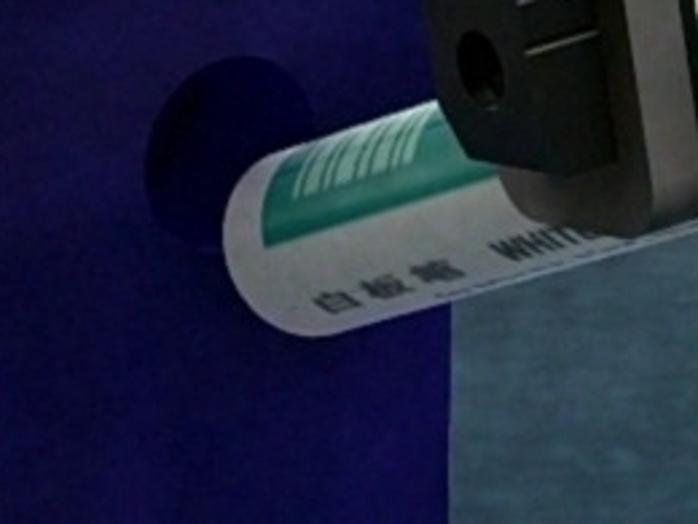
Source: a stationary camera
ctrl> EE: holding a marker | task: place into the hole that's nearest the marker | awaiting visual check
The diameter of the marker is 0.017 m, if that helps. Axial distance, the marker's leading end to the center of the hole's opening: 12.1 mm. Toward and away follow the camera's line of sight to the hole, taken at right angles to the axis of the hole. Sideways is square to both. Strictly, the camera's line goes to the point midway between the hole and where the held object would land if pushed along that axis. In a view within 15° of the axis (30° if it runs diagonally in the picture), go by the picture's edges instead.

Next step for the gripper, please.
Swing the marker's rear end 20° down in the image and 16° farther from the camera, pivoting on its leading end. Move the marker 4.2 mm up in the image and 2.7 mm closer to the camera. Then push it straight in.
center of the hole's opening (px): [230, 154]
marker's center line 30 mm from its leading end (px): [473, 191]
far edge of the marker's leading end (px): [385, 273]
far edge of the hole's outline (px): [302, 190]
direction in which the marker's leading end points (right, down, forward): [-0.51, 0.14, 0.85]
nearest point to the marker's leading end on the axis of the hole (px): [304, 190]
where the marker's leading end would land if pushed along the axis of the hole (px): [230, 206]
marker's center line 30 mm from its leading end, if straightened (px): [498, 341]
